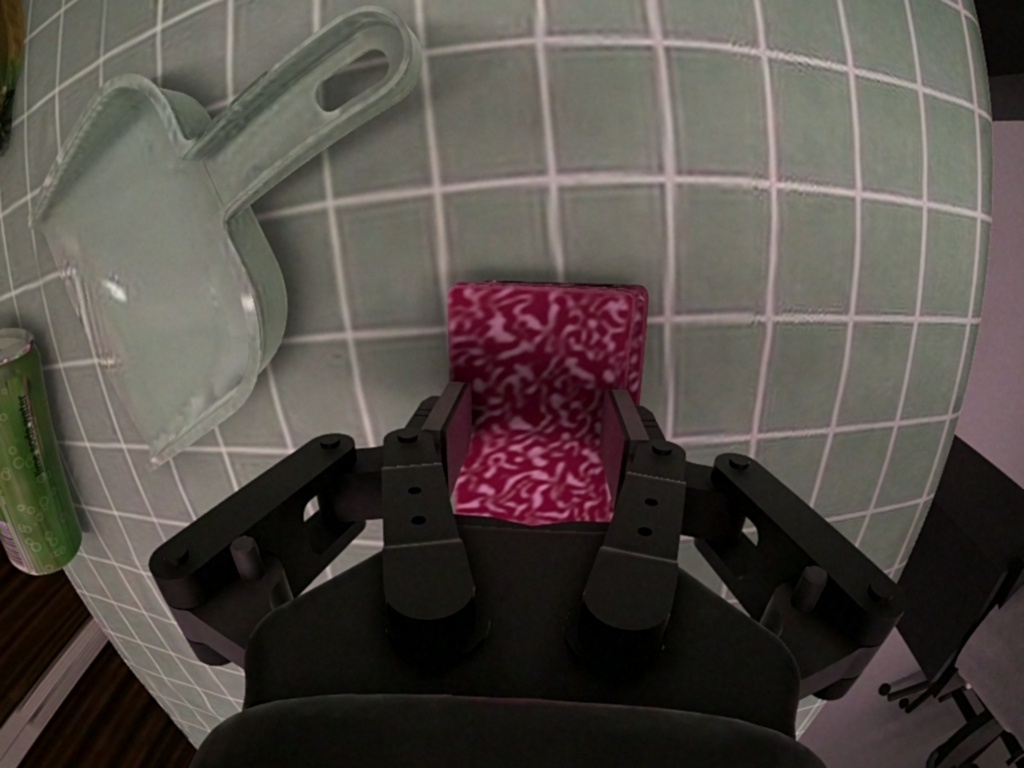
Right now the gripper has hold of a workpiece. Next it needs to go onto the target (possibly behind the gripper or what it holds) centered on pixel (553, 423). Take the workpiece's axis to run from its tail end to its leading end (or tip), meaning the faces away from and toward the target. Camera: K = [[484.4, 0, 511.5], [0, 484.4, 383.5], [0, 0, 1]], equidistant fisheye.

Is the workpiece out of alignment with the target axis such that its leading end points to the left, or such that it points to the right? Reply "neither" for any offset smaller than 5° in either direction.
neither

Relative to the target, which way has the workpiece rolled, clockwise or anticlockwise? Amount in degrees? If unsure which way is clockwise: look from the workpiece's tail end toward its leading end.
clockwise, 1°

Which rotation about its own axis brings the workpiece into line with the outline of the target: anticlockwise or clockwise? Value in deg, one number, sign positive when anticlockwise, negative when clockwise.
+1

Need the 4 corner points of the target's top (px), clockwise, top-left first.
(465, 291), (649, 295), (622, 527), (473, 523)

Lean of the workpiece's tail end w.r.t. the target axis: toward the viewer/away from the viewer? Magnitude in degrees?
away, 1°

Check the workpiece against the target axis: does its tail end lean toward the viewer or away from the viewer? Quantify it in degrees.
away, 1°

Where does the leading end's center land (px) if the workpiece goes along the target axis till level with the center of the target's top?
(537, 414)

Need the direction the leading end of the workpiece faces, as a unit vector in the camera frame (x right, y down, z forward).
[0.06, -0.39, 0.92]

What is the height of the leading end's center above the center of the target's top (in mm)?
1.2 mm

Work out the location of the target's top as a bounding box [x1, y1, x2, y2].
[465, 291, 649, 527]

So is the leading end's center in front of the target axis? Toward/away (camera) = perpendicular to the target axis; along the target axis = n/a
yes
